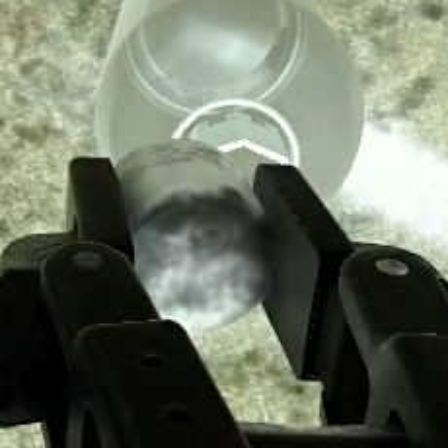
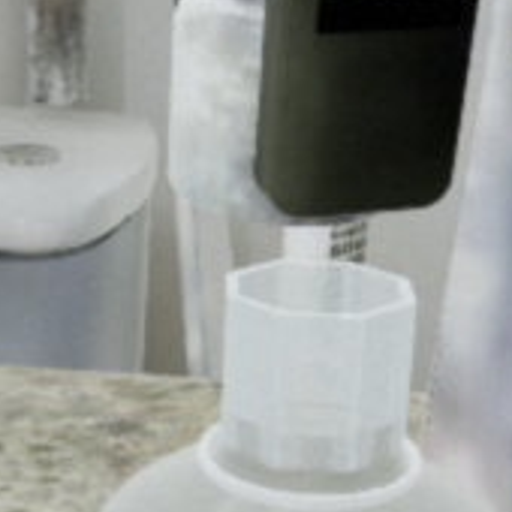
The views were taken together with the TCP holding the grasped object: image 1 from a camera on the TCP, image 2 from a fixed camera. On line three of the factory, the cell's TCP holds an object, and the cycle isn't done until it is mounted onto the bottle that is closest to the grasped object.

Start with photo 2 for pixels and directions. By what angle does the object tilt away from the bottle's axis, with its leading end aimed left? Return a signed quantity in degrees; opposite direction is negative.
1.4

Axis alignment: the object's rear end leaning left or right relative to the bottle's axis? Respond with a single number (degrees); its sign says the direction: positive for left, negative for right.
-1.4

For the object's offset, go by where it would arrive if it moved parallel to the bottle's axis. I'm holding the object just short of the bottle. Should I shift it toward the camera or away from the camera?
I should shift it toward the camera.

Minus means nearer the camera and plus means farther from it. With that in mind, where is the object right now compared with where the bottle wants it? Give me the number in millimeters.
+11 mm

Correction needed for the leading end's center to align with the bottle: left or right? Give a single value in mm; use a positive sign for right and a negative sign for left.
5

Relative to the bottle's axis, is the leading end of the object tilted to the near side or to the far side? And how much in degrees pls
9.9° to the far side

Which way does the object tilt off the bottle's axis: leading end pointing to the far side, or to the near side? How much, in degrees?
9.9° to the far side
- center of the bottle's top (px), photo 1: (239, 196)
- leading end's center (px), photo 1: (173, 209)
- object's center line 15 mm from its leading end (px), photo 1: (187, 247)
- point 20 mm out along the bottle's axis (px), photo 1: (245, 237)
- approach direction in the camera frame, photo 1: [0.18, -0.30, 0.94]
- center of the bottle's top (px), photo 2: (319, 285)
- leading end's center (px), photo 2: (284, 177)
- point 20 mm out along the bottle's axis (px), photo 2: (331, 114)
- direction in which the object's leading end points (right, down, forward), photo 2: [-0.04, 0.86, 0.50]
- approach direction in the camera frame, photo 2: [-0.03, 0.94, 0.35]
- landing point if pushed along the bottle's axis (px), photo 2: (280, 257)
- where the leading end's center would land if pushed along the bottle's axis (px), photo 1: (173, 190)
